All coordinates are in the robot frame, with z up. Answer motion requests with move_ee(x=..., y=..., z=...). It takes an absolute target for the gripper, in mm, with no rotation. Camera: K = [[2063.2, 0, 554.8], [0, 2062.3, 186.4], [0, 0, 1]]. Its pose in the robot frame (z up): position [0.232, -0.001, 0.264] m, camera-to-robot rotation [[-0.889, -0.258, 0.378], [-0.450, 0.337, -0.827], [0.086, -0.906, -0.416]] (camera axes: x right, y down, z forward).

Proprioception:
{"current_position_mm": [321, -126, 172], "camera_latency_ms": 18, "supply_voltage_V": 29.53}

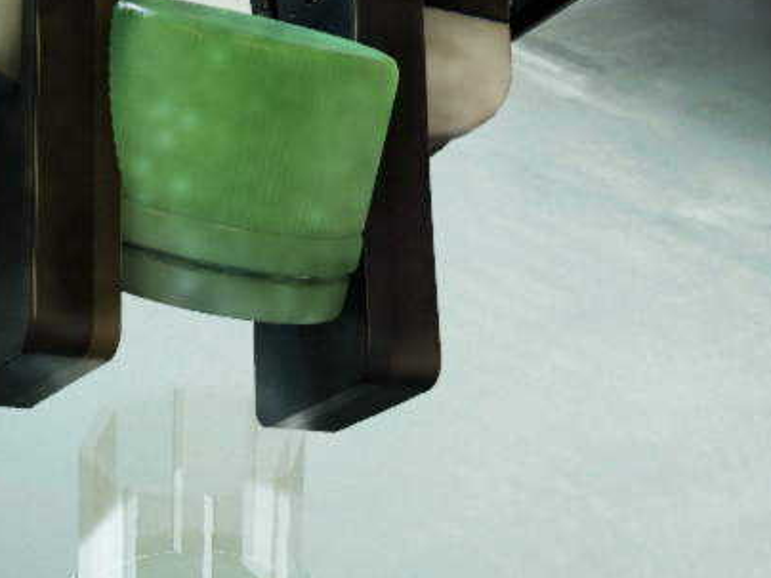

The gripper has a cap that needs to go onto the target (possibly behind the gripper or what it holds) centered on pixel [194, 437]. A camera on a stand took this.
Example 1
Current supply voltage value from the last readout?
29.53 V
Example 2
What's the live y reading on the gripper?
-126
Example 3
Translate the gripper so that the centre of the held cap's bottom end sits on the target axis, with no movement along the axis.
move_ee(x=323, y=-128, z=172)
